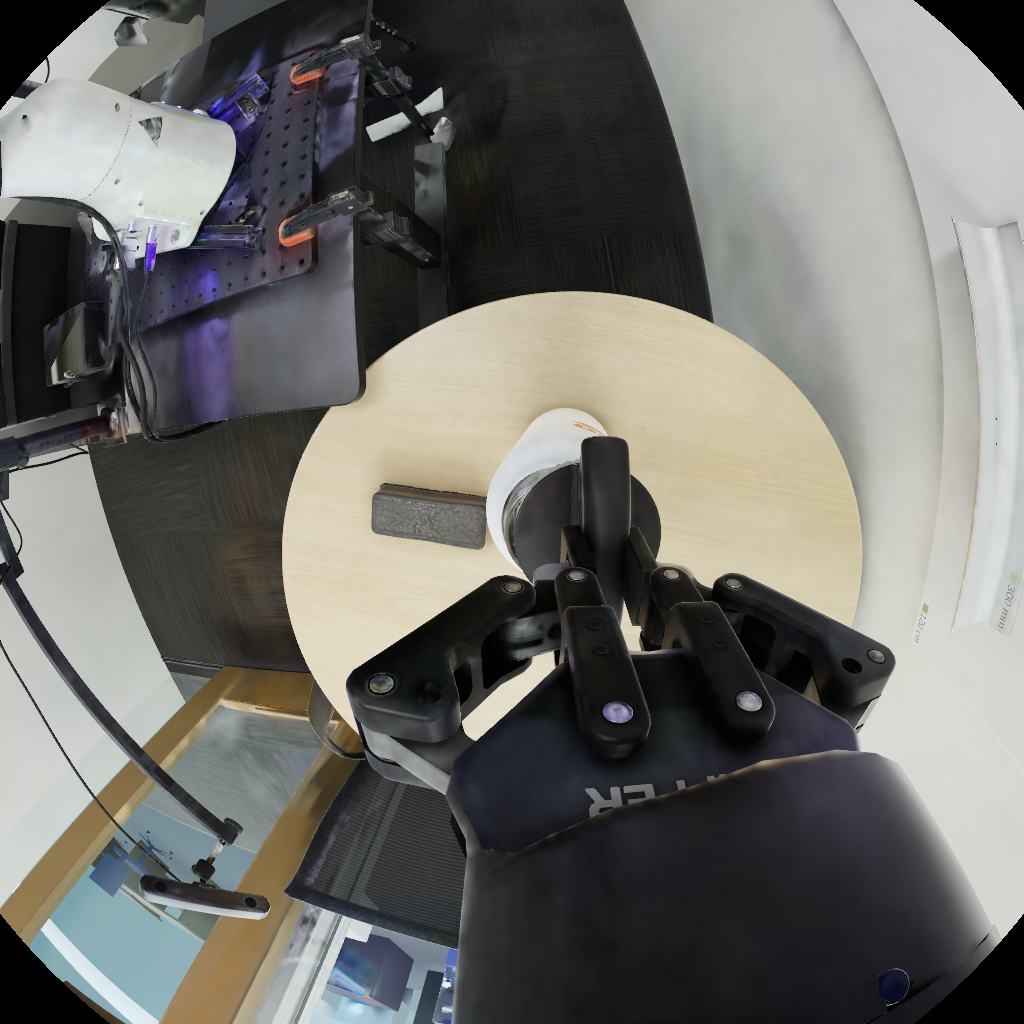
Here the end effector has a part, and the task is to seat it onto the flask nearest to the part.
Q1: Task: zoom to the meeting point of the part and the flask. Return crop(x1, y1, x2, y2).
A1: crop(410, 330, 710, 630)
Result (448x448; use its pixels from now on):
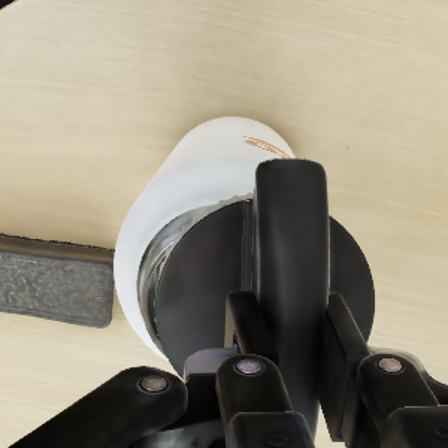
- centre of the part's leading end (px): [259, 295]
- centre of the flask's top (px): [224, 305]
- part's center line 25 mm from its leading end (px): [269, 314]
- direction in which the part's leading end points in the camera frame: [0.03, -0.19, 0.98]
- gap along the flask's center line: 6 mm
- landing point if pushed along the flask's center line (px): [259, 289]
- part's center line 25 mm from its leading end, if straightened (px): [261, 324]
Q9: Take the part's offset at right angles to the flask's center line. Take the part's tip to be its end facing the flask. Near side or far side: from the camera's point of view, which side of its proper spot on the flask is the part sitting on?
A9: Near side
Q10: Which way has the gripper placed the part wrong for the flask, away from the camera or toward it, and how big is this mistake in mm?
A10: Toward the camera, 6 mm.
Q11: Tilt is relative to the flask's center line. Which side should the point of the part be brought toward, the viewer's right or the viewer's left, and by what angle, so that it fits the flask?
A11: The viewer's right, 5°
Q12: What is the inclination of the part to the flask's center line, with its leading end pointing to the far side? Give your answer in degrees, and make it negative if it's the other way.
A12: +7
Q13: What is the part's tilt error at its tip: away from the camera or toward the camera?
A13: The tip is off by 7° away from the camera.
